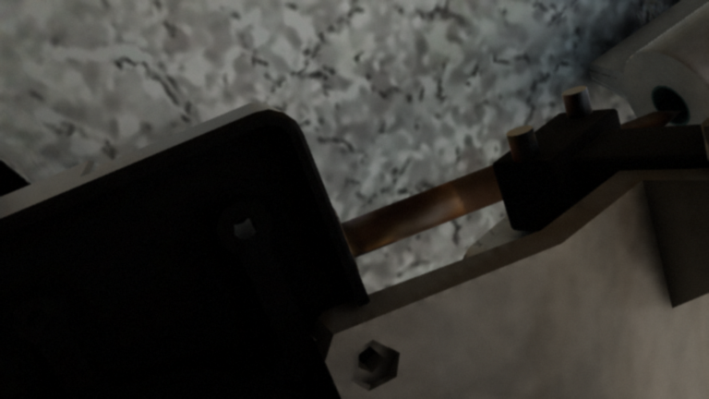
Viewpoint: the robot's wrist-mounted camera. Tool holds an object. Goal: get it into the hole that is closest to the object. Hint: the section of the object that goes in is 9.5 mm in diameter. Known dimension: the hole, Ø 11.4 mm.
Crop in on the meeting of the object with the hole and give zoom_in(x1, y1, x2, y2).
zoom_in(609, 60, 709, 160)
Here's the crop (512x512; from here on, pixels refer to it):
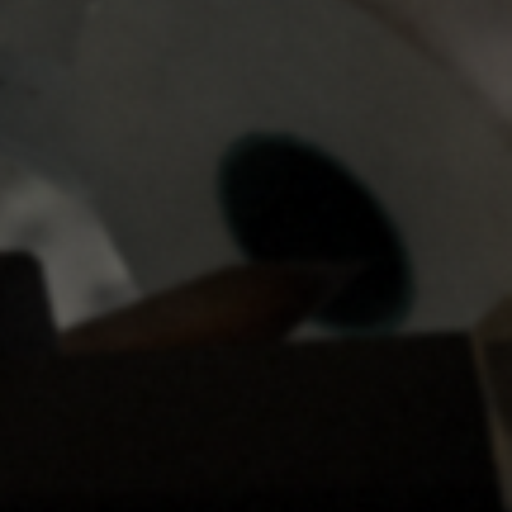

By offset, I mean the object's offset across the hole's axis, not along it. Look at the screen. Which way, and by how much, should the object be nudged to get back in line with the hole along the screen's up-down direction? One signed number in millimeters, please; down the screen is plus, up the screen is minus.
-2.8 mm

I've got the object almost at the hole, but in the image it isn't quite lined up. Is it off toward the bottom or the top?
bottom

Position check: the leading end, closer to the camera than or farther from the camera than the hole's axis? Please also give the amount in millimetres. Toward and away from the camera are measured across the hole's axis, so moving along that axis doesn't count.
closer, 4.6 mm

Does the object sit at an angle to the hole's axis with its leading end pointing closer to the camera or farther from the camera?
closer
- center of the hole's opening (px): (313, 236)
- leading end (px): (372, 261)
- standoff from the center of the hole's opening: 1.3 mm
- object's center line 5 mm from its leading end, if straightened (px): (297, 315)
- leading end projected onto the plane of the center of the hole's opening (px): (392, 247)
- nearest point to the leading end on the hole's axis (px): (294, 249)
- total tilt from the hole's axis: 14°
